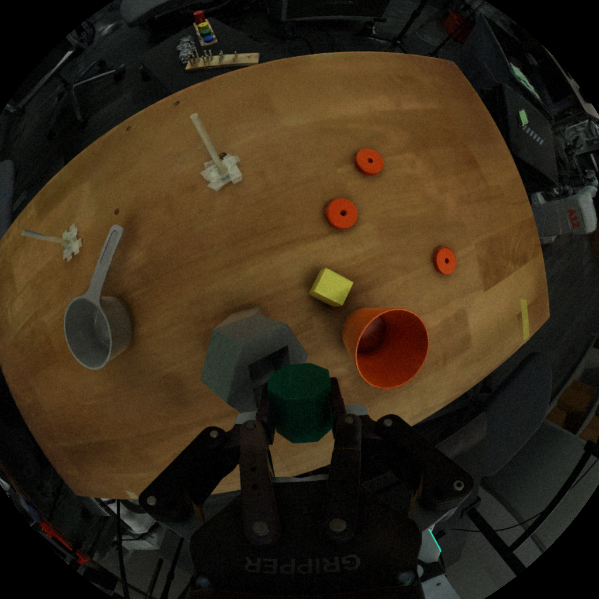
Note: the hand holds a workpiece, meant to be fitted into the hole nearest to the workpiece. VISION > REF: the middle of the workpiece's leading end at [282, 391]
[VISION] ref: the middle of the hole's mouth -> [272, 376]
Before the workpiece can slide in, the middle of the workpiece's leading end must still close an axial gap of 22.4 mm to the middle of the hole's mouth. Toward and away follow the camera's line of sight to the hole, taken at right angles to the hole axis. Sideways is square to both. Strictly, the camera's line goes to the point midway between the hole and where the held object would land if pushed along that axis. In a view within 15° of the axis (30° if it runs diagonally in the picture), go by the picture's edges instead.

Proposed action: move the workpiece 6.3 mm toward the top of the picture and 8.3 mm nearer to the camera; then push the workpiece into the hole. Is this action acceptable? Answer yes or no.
No. That move goes the wrong way. Move the workpiece 6.3 mm toward the top of the picture and 8.3 mm further from the camera. Then slide it straight in.
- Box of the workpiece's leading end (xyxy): [267, 363, 294, 418]
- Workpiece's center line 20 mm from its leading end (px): [303, 403]
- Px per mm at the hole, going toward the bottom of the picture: 1.3
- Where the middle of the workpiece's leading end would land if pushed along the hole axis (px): [261, 380]
